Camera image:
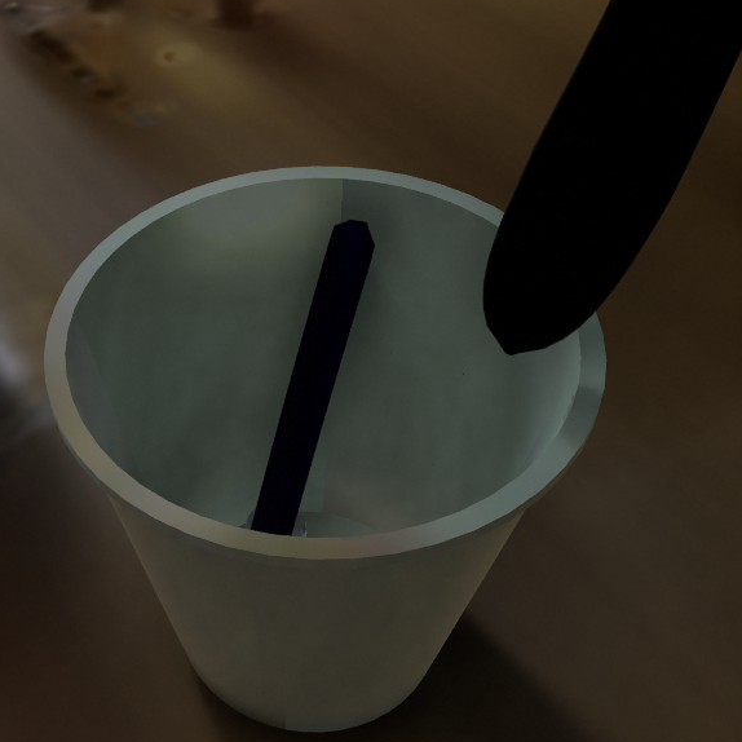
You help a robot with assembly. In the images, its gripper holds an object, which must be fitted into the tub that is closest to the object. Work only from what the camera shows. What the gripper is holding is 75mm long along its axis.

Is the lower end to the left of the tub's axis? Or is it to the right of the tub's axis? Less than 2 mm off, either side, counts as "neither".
Right
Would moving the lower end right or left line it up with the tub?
Left
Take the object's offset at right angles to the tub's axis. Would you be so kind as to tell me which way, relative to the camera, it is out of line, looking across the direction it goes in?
Toward the camera
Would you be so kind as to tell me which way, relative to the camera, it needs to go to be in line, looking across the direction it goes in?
Away from the camera
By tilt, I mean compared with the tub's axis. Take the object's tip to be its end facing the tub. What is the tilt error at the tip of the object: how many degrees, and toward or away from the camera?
10.6° toward the camera
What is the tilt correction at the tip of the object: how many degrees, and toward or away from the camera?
10.6° away from the camera
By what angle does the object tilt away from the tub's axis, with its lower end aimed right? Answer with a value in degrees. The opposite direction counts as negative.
-13.6
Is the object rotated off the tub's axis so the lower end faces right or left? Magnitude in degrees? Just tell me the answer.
Left, 13.6°
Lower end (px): (511, 343)
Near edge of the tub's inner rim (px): (274, 535)
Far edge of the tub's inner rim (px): (341, 178)
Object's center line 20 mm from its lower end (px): (579, 210)
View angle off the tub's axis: 45.3°
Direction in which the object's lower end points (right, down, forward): [-0.15, 0.75, 0.65]
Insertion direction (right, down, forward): [0.13, 0.67, 0.73]
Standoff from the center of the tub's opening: 2.8 mm
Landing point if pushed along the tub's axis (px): (508, 358)
